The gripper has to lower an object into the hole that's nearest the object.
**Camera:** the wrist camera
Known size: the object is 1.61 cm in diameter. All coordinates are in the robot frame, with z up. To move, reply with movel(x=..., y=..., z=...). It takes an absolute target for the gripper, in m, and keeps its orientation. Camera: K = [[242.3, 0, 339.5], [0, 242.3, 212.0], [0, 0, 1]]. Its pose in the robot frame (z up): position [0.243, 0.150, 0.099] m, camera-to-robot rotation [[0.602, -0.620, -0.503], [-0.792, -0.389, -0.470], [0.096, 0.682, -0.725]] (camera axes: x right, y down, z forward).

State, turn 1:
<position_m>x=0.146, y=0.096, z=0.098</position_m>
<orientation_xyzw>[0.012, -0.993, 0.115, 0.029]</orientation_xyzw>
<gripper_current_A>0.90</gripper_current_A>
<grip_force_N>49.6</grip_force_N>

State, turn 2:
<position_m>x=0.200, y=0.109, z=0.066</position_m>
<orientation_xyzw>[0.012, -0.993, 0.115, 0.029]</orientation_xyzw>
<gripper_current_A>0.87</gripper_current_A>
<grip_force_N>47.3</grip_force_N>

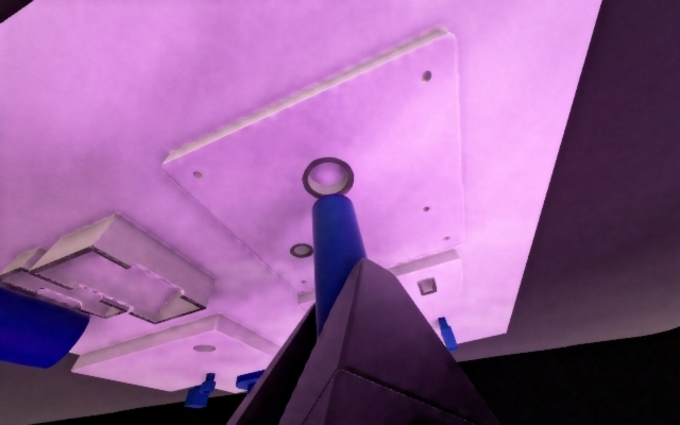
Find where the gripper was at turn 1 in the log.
x=0.146, y=0.096, z=0.098
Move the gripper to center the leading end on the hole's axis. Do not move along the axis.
movel(x=0.201, y=0.111, z=0.066)
